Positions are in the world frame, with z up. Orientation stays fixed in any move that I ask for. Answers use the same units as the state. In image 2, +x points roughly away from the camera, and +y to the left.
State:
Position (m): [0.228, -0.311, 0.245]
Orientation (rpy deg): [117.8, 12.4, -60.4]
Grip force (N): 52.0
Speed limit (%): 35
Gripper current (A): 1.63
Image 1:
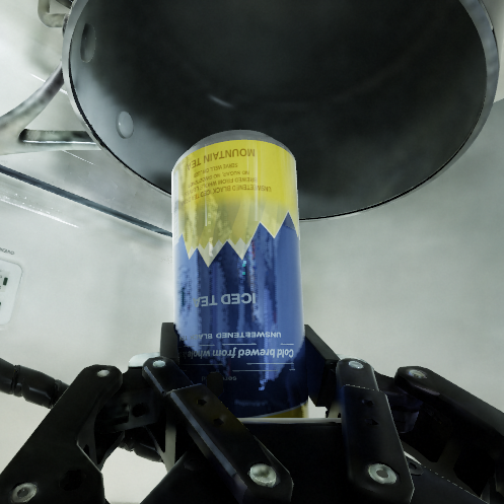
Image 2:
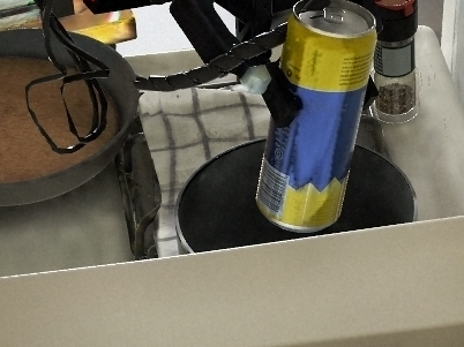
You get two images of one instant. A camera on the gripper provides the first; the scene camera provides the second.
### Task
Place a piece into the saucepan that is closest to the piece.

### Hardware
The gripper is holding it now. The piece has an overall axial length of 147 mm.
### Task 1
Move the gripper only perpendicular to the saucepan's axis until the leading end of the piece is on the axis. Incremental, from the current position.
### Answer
[0.012, 0.000, 0.000]

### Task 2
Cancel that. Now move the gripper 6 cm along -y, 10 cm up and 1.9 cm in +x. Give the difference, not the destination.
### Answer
[0.019, -0.060, 0.100]
